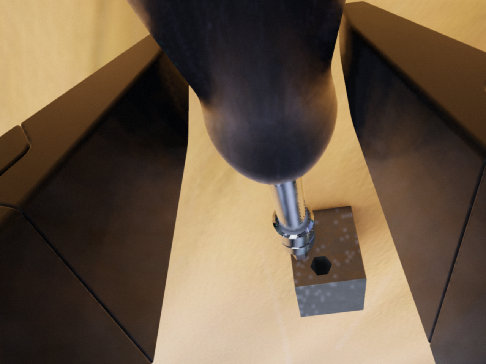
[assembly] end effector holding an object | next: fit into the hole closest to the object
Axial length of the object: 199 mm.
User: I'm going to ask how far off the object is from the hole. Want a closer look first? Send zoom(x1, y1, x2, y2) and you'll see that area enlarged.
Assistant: zoom(240, 190, 360, 310)
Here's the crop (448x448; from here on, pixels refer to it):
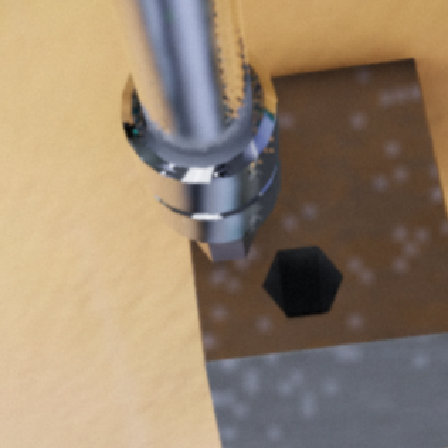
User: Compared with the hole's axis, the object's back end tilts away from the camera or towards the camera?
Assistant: towards
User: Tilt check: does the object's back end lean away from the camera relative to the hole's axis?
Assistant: no
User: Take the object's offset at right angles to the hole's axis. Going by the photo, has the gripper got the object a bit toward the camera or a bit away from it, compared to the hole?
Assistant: A bit toward the camera, 0.8 mm.
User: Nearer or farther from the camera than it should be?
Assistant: nearer
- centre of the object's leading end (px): (225, 234)
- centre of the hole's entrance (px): (302, 281)
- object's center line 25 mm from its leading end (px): (212, 172)
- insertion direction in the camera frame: [0.16, 0.54, 0.83]
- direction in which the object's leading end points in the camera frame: [0.15, 0.36, 0.92]
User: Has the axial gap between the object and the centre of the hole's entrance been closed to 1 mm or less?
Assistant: no
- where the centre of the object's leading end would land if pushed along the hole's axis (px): (235, 294)
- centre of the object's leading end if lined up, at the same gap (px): (297, 219)
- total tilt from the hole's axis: 12°
